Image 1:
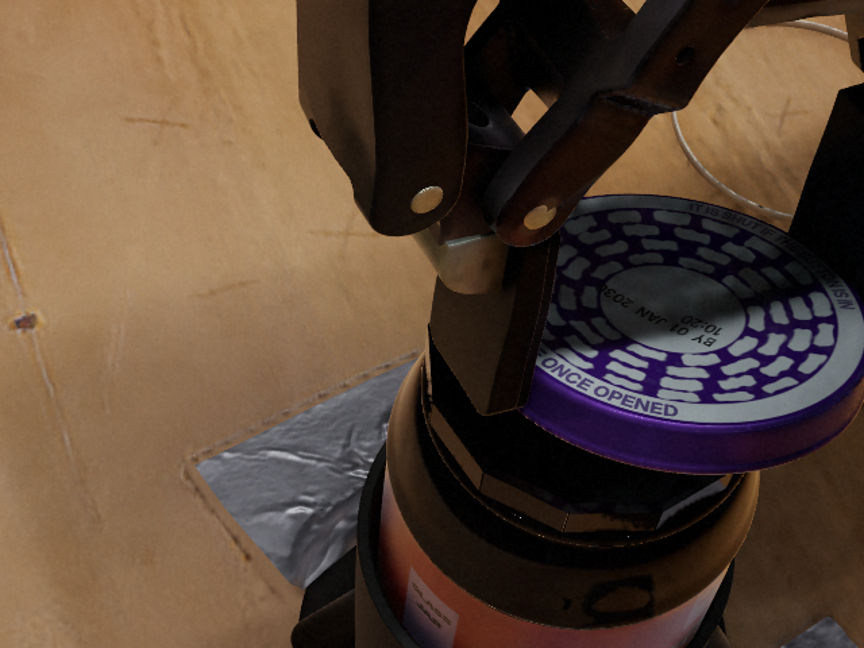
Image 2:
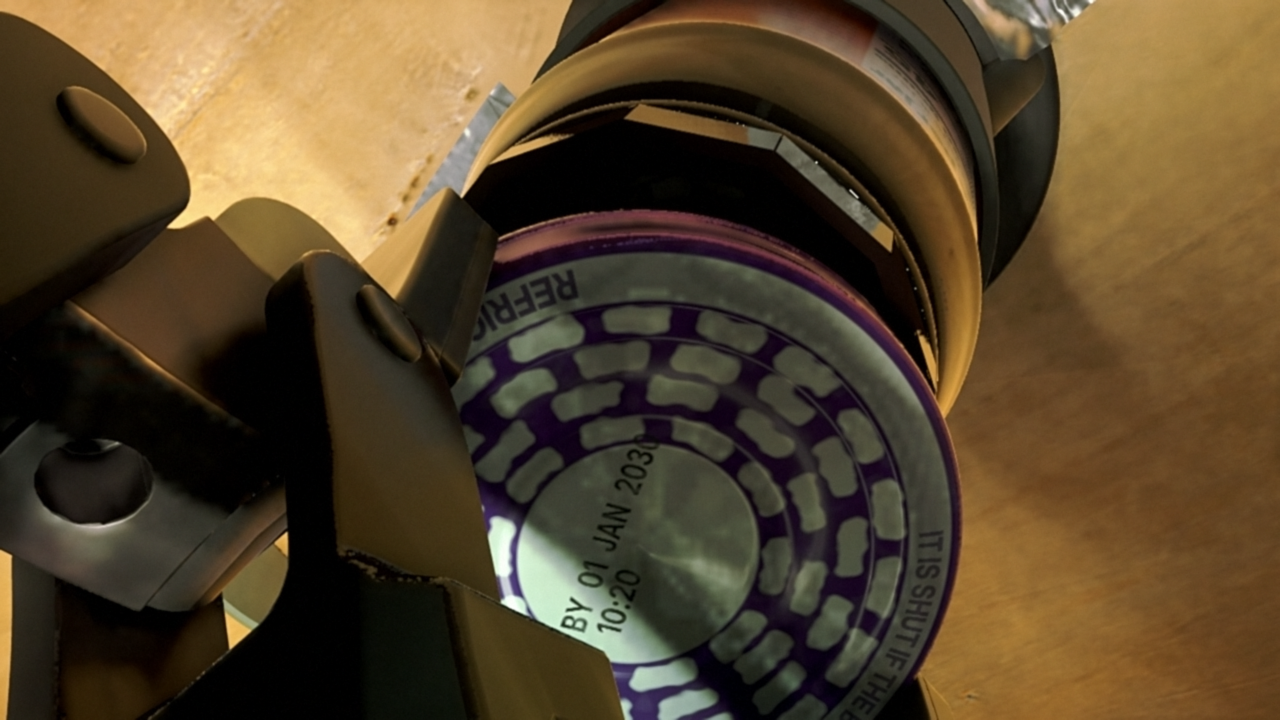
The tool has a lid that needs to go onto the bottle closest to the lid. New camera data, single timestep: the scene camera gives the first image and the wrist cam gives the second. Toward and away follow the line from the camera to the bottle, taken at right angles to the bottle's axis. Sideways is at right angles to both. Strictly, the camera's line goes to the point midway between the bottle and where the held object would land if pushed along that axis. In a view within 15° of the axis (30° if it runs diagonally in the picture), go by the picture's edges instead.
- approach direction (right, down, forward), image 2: [0.22, -0.39, 0.90]

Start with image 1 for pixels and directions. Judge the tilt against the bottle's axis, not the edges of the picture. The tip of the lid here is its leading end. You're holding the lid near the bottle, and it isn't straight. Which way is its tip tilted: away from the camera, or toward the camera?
toward

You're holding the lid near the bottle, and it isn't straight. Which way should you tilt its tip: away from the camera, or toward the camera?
away
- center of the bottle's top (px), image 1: (596, 361)
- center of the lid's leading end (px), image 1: (665, 341)
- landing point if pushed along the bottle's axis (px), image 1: (652, 377)
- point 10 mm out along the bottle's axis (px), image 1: (606, 331)
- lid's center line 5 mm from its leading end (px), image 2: (637, 547)
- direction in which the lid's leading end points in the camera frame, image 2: [-0.12, -0.31, 0.94]
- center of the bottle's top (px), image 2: (651, 392)
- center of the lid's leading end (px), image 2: (631, 525)
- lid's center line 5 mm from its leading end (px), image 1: (670, 317)
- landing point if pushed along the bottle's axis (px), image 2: (654, 473)

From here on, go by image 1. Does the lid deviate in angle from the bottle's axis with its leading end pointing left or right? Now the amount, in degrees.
right, 5 degrees

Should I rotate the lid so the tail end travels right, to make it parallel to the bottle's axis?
yes
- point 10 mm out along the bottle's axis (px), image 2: (631, 432)

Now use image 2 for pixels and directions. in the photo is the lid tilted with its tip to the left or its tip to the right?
left

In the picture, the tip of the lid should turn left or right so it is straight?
right
